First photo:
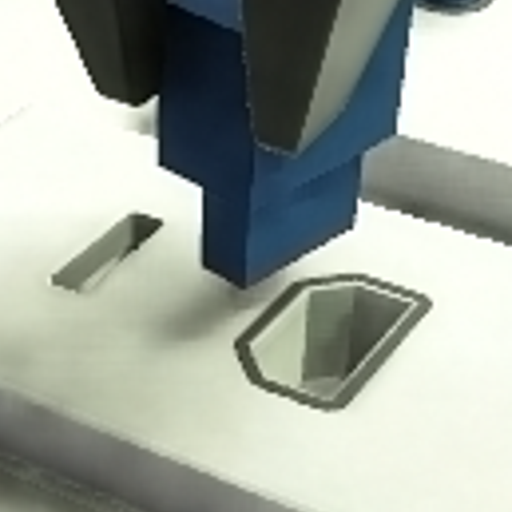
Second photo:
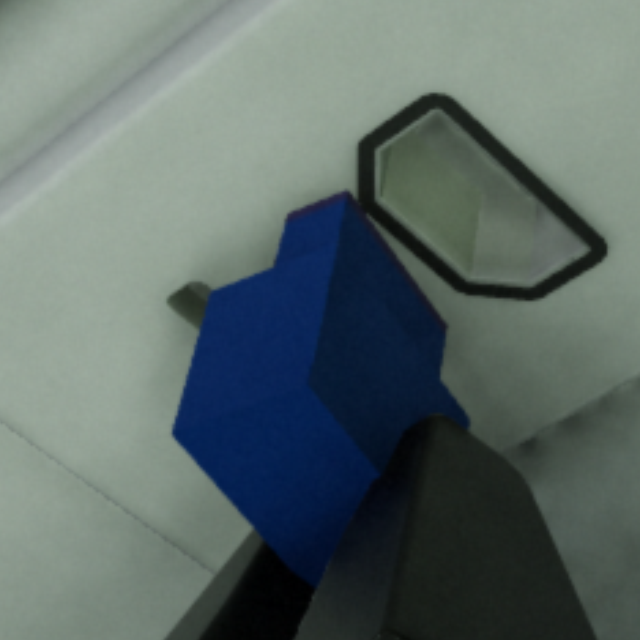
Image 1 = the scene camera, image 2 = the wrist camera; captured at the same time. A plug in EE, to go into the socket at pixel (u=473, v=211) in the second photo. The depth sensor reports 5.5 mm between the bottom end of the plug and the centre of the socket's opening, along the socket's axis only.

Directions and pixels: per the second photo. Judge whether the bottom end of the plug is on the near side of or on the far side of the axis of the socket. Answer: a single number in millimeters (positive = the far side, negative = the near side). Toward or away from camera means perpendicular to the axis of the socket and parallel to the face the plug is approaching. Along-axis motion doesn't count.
+4.4
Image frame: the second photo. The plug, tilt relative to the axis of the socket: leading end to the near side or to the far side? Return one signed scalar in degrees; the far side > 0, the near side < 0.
+1
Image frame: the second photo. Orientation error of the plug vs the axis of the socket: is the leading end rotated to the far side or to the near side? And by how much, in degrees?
far side, 1 degree
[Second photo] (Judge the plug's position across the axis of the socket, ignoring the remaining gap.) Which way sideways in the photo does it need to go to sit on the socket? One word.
right
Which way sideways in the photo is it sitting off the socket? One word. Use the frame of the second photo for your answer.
left
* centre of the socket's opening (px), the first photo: [327, 334]
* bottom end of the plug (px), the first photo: [271, 242]
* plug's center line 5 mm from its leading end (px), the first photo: [275, 198]
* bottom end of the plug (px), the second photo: [359, 274]
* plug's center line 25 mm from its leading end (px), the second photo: [316, 489]
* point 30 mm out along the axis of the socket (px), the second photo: [436, 467]
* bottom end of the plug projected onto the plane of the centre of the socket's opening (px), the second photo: [367, 233]
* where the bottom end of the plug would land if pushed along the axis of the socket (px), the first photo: [269, 288]
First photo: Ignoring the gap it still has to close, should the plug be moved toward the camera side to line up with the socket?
Yes
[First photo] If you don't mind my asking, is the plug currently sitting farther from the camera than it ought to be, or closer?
farther
